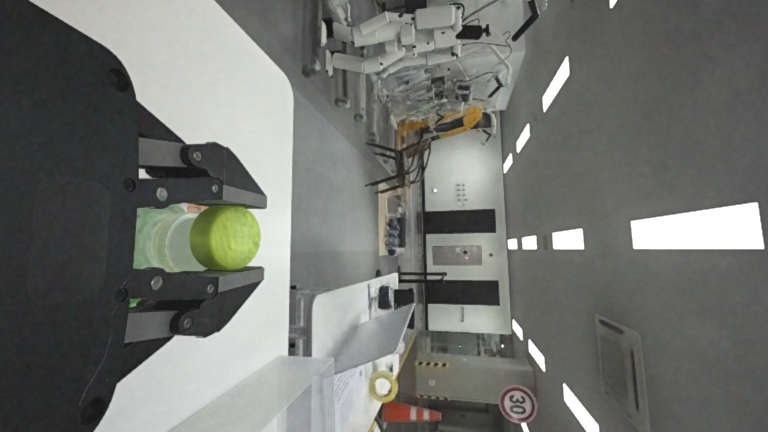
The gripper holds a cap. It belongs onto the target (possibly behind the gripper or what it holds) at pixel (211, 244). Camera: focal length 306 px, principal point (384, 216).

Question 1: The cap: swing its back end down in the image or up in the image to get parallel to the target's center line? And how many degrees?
Up, 1 degree
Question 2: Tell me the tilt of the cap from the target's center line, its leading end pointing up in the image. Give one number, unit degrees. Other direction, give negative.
1
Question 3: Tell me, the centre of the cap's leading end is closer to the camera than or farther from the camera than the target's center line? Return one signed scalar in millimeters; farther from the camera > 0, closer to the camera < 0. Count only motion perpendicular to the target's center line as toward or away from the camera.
2.1
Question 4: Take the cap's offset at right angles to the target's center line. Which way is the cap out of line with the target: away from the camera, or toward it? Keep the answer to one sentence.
It is out of line away from the camera.
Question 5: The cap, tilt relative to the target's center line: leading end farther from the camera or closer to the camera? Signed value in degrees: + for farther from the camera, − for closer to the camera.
10
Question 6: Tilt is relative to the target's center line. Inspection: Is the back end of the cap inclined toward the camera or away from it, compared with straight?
The back end is inclined 10° toward the camera.
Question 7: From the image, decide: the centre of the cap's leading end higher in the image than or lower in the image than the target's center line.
Higher
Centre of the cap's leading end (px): (220, 237)
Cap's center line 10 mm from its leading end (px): (235, 237)
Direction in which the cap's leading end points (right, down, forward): [-0.92, 0.03, 0.38]
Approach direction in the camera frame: [-0.98, 0.04, 0.22]
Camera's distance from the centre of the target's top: 16.5 cm
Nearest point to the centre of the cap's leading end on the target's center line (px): (216, 244)
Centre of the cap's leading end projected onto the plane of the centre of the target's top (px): (215, 237)
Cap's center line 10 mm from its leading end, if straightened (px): (238, 237)
